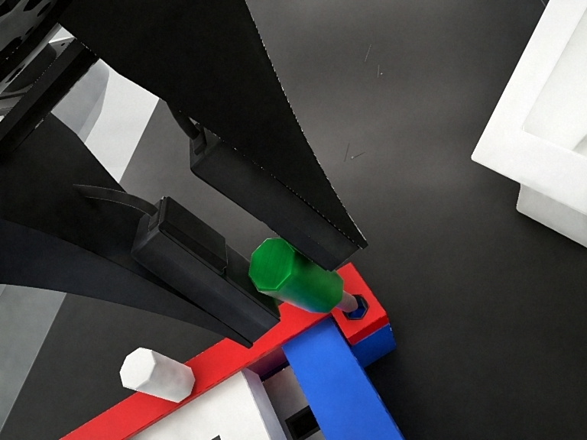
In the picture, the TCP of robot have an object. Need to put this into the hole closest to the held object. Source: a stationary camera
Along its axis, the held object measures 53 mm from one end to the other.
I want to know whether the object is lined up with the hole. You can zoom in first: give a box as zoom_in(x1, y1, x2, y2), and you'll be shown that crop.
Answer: zoom_in(310, 240, 410, 340)
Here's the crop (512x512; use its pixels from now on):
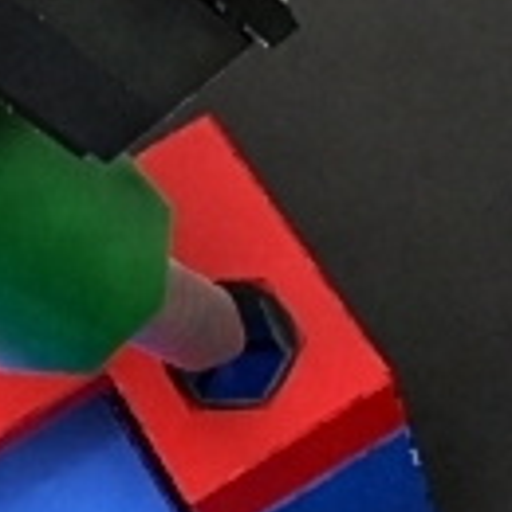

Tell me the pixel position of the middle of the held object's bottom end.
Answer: x=226, y=340

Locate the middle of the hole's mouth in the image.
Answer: x=227, y=344

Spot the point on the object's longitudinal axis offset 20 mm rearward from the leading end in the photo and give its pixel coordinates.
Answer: x=96, y=273

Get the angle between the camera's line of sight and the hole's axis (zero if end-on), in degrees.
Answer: 22

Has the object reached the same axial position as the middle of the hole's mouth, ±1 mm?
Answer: yes

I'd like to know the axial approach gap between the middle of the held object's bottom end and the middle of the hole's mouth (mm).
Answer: 0.3

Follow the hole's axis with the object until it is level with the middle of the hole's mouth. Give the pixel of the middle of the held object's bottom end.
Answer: x=227, y=342

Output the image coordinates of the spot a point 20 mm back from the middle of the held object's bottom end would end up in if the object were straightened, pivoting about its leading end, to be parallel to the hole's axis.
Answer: x=171, y=226

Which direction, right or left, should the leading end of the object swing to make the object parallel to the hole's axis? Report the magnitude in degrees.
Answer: 16° left

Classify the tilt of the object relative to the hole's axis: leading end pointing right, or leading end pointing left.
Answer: right

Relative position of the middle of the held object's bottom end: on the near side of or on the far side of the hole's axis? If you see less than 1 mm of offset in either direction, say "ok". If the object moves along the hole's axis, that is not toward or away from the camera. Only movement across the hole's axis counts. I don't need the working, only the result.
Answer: ok
